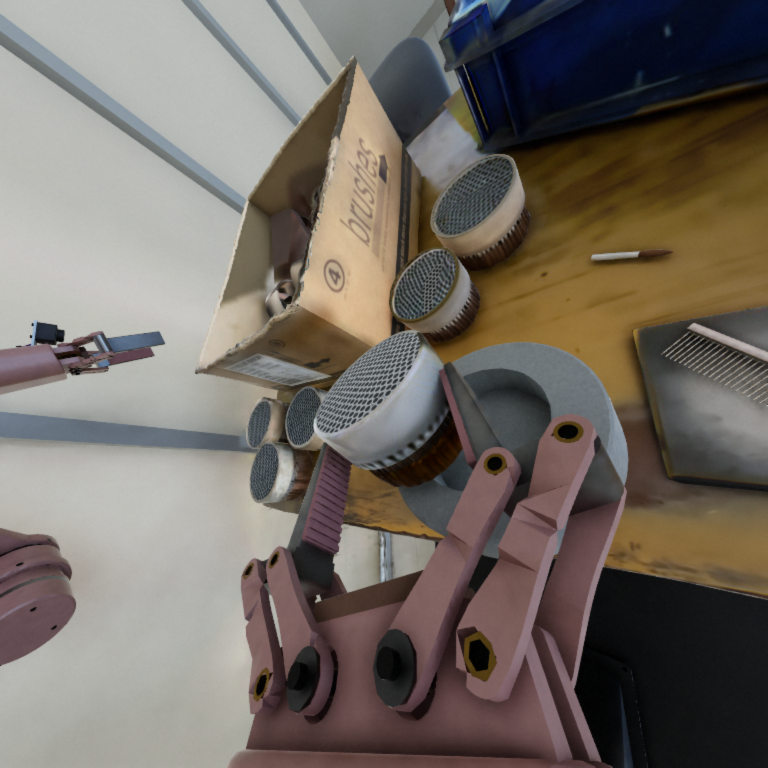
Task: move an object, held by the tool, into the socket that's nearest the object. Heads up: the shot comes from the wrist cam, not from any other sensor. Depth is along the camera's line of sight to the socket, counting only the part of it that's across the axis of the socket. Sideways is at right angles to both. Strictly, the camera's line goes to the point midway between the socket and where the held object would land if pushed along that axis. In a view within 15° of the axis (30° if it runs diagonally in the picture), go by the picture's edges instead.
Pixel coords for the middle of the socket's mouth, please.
(473, 422)

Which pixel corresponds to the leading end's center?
(420, 435)

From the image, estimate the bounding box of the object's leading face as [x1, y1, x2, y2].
[377, 393, 472, 488]

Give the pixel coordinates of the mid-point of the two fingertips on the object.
(390, 405)

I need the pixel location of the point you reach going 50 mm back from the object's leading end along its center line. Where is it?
(371, 385)

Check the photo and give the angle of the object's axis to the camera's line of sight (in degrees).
52°

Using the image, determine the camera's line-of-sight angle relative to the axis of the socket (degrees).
41°

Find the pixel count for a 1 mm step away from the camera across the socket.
1.3

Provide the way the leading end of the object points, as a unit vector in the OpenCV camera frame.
[0.63, 0.67, 0.40]

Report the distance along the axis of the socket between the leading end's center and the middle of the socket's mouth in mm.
4.8 mm

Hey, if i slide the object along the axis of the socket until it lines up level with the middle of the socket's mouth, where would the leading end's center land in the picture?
(424, 438)

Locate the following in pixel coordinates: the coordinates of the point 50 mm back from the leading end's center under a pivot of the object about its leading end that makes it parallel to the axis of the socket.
(368, 393)

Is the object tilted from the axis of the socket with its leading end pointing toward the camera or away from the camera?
Toward

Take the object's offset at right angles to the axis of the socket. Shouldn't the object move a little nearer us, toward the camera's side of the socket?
Yes

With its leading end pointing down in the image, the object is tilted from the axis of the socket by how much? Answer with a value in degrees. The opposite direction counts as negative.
5

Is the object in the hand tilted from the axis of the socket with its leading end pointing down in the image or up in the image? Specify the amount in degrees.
Down, 5°

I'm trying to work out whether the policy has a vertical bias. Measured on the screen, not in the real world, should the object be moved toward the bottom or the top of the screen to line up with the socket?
Top

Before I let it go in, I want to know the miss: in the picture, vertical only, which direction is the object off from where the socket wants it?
Down
